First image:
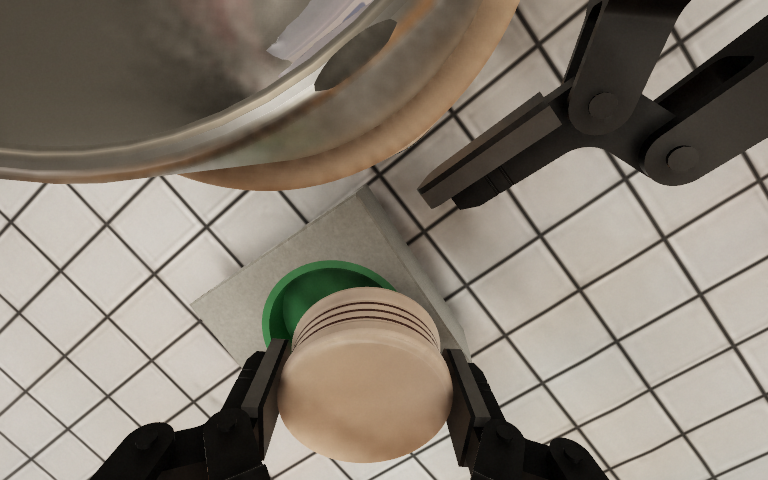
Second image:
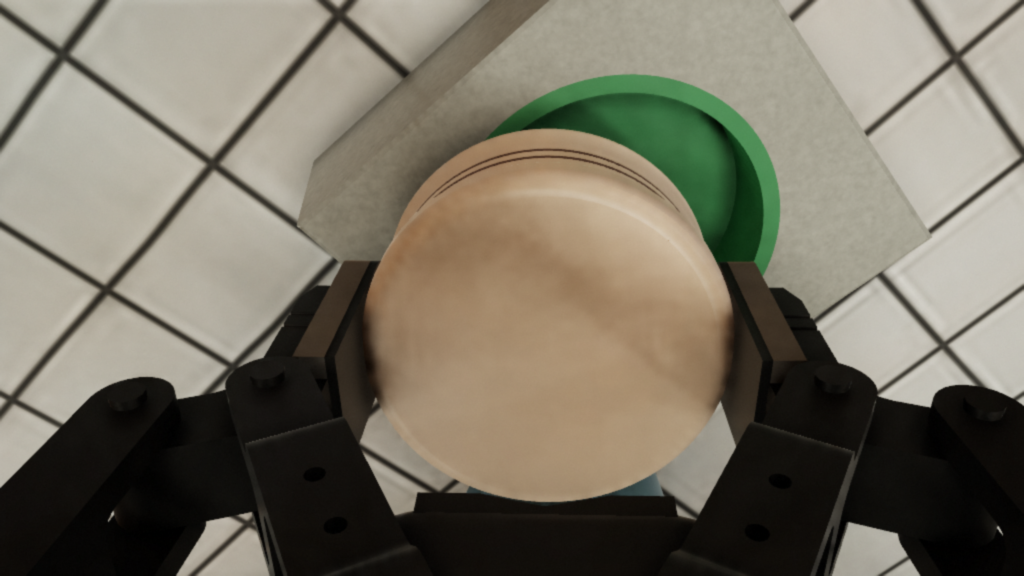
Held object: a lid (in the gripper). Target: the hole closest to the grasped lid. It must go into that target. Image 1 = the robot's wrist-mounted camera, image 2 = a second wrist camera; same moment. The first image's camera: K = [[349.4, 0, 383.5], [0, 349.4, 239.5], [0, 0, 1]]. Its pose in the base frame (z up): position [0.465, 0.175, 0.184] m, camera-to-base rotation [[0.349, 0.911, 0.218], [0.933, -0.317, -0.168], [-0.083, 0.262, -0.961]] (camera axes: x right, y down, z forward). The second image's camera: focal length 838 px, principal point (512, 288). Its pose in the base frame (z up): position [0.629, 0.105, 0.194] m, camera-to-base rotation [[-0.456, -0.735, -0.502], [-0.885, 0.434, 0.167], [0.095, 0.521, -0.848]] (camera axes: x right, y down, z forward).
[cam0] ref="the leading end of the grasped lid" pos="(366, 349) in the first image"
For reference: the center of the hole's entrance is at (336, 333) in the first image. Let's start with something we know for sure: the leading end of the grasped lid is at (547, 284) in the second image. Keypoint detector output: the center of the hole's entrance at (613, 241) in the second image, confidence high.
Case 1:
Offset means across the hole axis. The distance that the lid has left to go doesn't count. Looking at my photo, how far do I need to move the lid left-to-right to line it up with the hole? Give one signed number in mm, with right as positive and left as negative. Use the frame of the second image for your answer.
+16.1 mm
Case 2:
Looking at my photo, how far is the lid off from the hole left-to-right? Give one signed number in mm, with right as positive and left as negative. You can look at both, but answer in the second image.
-16.1 mm
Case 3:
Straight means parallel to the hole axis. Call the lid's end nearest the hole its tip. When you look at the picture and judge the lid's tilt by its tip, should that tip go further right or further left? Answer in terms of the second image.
The tip should go further left.
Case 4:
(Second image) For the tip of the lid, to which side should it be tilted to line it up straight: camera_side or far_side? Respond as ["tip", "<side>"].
["tip", "camera_side"]
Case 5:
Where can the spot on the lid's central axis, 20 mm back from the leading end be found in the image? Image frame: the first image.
(366, 384)
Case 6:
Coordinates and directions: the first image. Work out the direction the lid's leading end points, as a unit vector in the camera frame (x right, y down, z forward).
[-0.04, -0.39, 0.92]
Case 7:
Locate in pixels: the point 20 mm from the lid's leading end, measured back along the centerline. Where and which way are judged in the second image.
(546, 329)
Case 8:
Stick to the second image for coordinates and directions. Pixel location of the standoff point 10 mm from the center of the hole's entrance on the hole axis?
(623, 264)
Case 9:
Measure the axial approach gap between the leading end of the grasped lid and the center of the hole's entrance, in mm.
13.1
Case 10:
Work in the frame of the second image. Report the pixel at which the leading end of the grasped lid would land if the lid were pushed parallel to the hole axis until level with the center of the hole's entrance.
(539, 253)
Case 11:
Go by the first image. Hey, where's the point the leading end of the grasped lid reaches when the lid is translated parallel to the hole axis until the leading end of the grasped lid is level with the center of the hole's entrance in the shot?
(370, 334)
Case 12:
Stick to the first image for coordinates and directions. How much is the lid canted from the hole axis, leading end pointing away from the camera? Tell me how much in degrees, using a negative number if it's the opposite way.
-6
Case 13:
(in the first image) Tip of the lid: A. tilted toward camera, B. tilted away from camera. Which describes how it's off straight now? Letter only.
A
